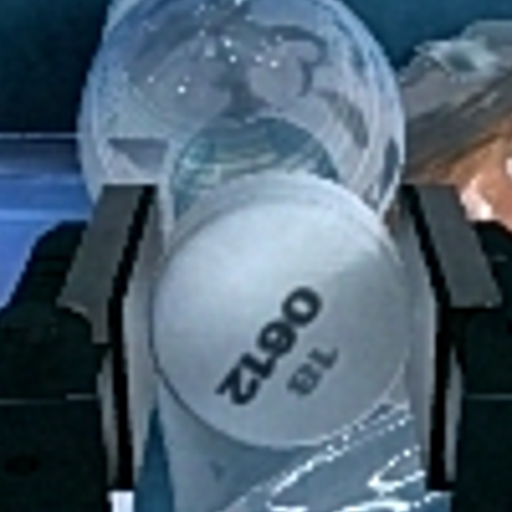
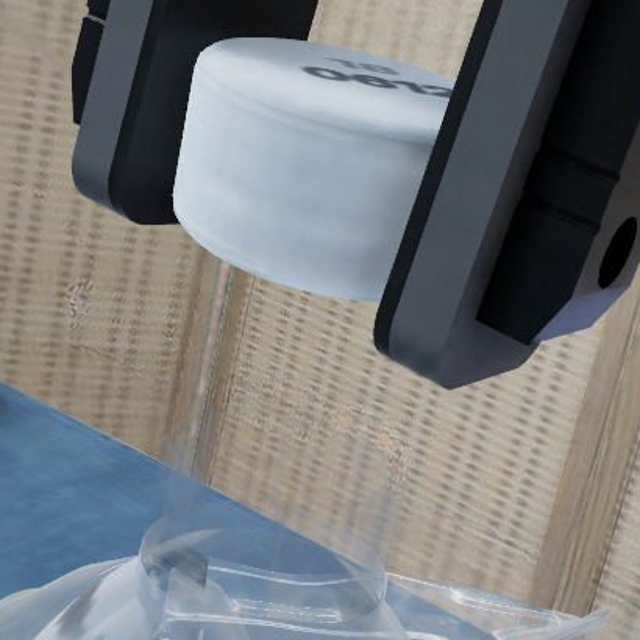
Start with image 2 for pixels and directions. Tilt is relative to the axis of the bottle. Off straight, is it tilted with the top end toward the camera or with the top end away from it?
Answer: Top toward
